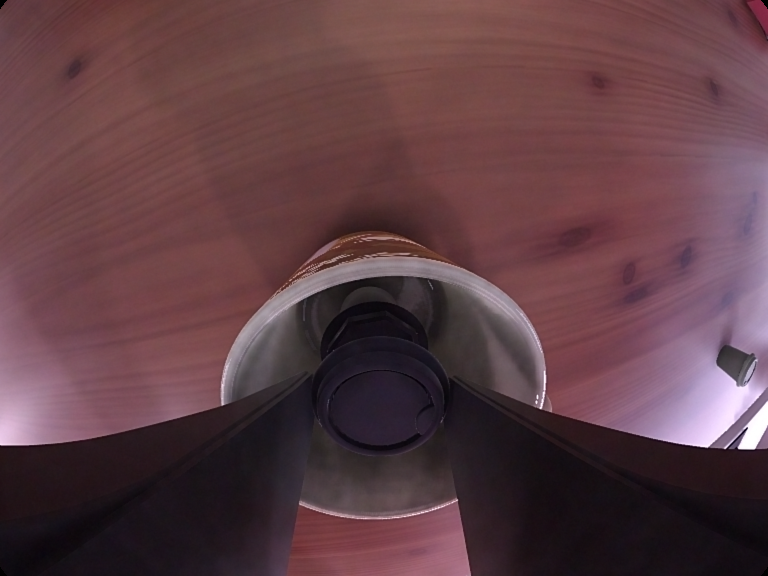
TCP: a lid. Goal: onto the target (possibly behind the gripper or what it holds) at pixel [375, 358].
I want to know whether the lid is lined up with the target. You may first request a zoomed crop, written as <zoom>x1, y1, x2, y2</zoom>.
<zoom>260, 280, 510, 530</zoom>
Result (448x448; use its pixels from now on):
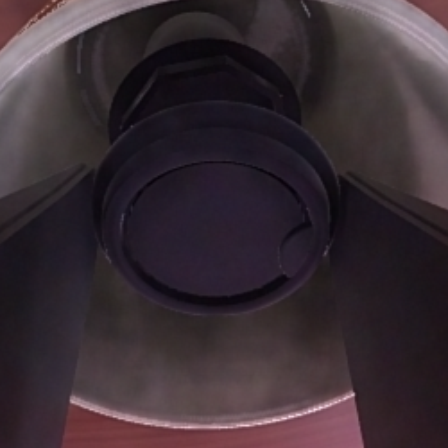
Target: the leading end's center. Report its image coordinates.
(215, 210)
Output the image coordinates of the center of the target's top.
(206, 141)
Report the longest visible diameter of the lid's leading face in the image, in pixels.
248
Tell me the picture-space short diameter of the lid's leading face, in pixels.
195
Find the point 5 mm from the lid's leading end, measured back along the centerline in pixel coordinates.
(216, 231)
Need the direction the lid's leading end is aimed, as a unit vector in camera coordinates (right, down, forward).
[-0.03, -0.31, 0.95]
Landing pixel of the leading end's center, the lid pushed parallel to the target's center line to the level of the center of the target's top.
(205, 139)
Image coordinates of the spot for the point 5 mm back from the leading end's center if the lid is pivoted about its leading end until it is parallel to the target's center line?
(218, 231)
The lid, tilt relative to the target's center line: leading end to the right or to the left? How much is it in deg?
4° right
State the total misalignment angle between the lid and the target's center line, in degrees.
4
